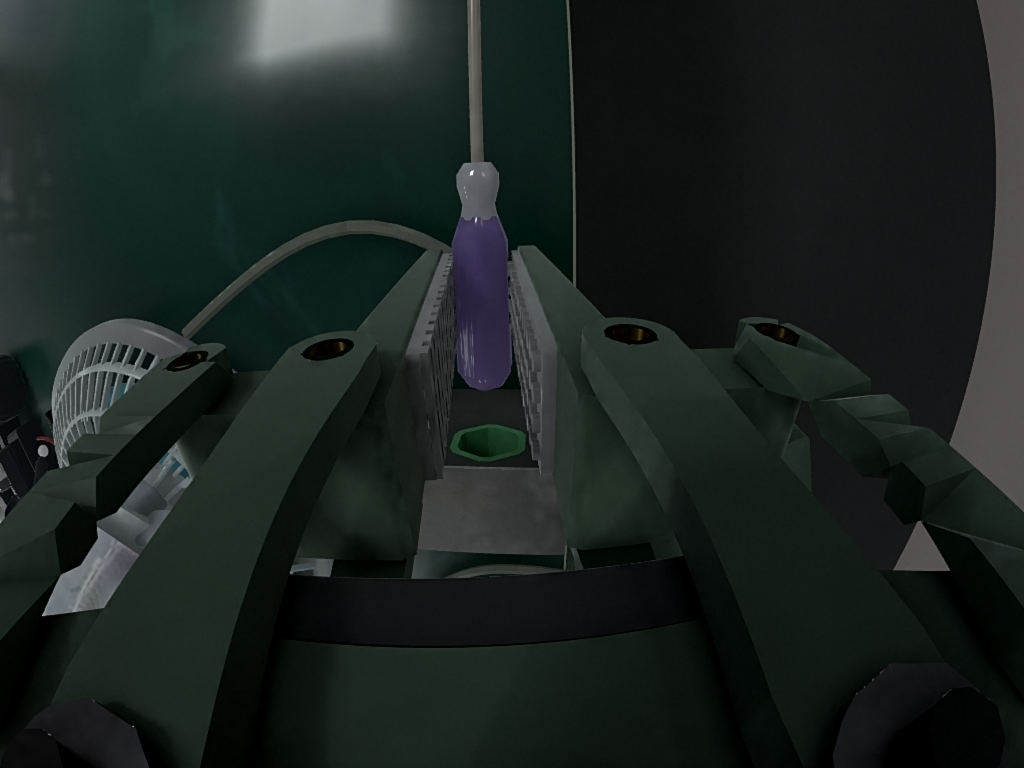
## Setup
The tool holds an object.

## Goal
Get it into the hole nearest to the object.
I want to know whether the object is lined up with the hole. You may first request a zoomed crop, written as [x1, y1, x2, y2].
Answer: [230, 170, 660, 600]
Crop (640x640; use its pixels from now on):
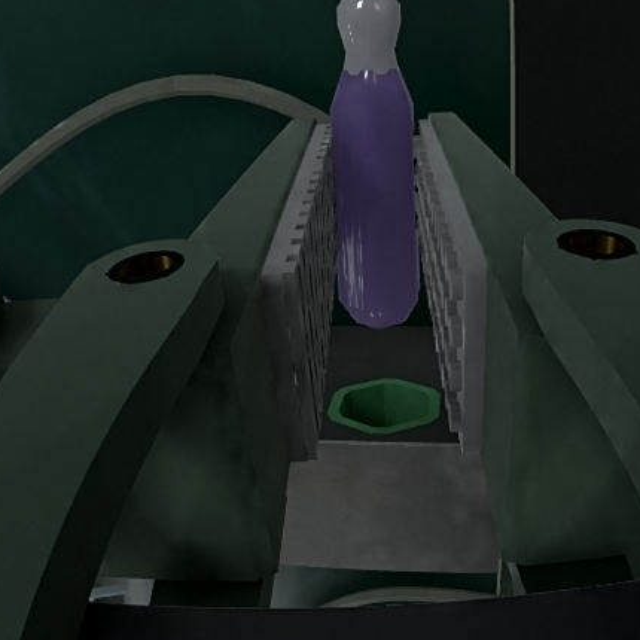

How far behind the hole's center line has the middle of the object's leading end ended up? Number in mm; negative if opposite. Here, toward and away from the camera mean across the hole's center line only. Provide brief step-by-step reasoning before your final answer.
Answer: Leading end at (381, 316), hole at (384, 404)
Gap along the axis ≈ 25.2 mm
Pushed straight in, it lands at (385, 427)
Its miss has a component of 23.2 px toward the viewer
Scale that way ≈ 2.21 px/mm
Offset = 23.2 / 2.21 = 10.5 mm
Final answer: -10.5

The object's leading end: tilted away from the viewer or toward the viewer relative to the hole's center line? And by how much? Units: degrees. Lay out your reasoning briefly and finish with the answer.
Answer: If it were straight, the object would be seen about 69° from end-on
It's seen about 65° from end-on
Its rear end leans 69 - 65 = 4° toward the viewer, so its leading end points away from the viewer
Final answer: Away, 4 degrees
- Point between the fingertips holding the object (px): (375, 181)
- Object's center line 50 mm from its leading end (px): (370, 56)
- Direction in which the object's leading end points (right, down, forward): [0.02, 0.90, 0.43]
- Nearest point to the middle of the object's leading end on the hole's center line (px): (380, 298)
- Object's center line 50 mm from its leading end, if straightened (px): (373, 56)
